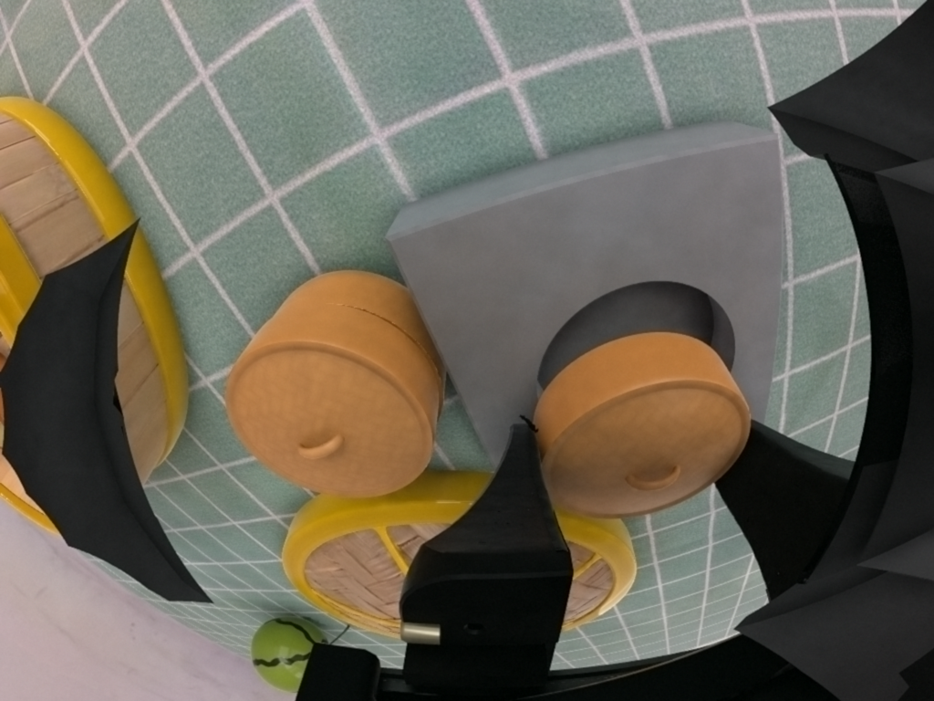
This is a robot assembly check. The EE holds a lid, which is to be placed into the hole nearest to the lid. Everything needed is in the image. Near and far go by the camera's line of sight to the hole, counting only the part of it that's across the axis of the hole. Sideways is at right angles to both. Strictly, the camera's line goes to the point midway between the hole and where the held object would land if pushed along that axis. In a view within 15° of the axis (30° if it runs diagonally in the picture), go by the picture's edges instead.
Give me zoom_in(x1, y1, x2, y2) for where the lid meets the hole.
zoom_in(440, 170, 810, 540)
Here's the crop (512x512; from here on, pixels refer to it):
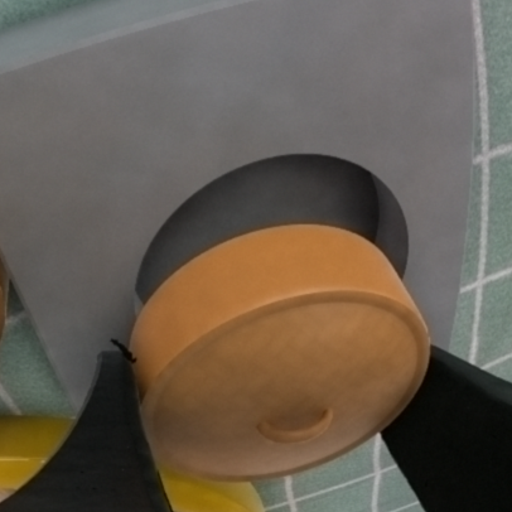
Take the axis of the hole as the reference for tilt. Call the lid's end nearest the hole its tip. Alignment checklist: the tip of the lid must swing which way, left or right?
left
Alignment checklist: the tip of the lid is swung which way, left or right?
right
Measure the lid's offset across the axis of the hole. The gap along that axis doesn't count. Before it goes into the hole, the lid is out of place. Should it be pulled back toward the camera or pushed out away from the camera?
Pulled back
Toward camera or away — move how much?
8 mm toward the camera.
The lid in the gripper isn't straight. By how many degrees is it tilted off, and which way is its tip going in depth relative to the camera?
3°, tip toward the camera
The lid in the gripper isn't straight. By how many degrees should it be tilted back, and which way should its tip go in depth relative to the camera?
3°, tip away from the camera
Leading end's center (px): (269, 339)
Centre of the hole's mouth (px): (279, 287)
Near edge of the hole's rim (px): (229, 171)
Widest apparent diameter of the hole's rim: 288 px
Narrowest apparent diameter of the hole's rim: 216 px
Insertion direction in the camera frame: [0.02, -0.57, 0.82]
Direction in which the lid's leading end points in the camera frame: [0.02, -0.62, 0.78]
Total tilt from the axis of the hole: 4 degrees
